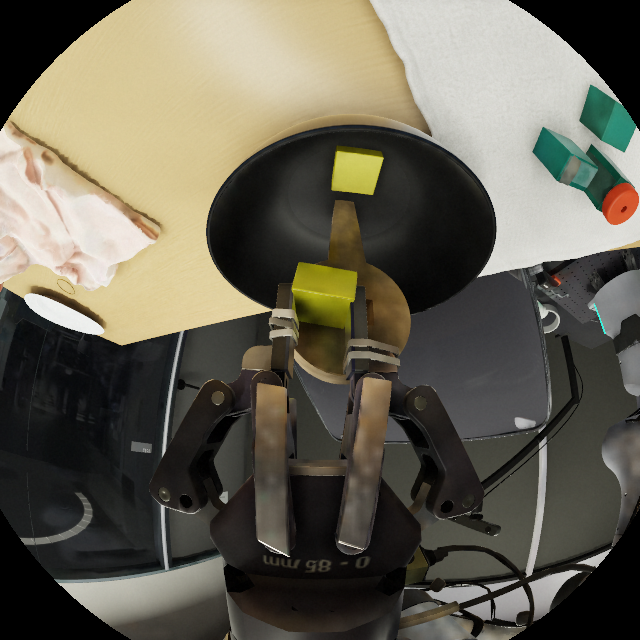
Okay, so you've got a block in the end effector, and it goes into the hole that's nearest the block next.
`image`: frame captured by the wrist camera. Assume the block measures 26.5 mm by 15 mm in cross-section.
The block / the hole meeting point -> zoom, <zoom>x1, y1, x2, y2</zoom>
<zoom>240, 250, 400, 410</zoom>
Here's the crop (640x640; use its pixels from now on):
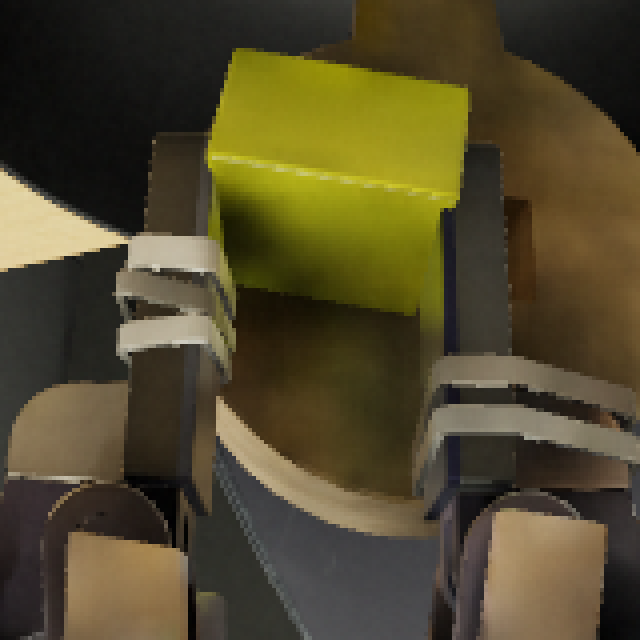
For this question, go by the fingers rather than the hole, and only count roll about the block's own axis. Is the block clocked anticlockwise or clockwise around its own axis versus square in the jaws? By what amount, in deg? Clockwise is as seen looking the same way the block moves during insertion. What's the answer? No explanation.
Clockwise, 8°
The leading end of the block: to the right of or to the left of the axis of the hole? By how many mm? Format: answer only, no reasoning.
Left, 14.3 mm
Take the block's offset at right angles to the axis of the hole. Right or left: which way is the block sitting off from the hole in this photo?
left
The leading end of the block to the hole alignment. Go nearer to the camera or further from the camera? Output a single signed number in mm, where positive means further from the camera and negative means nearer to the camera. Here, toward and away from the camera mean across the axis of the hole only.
6.5
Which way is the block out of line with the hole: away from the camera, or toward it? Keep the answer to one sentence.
It is out of line toward the camera.
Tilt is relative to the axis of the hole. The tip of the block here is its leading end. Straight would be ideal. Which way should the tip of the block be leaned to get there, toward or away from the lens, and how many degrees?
Away from the lens, 2°
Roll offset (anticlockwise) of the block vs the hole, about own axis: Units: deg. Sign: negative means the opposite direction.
-8
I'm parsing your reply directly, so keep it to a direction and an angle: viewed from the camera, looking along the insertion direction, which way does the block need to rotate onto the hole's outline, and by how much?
counterclockwise 8°
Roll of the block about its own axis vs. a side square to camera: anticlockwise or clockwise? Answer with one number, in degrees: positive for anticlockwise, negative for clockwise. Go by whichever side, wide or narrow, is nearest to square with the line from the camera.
-1
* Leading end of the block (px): (322, 249)
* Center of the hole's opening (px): (436, 243)
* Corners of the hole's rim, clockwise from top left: (337, 186), (530, 199), (537, 302), (335, 291)
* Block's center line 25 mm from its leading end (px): (339, 142)
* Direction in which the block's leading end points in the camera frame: [-0.07, 0.44, 0.90]
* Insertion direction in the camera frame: [-0.07, 0.40, 0.91]
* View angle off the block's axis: 28°
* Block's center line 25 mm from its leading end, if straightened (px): (339, 149)
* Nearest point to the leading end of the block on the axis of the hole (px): (439, 236)
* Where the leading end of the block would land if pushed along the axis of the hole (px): (321, 255)
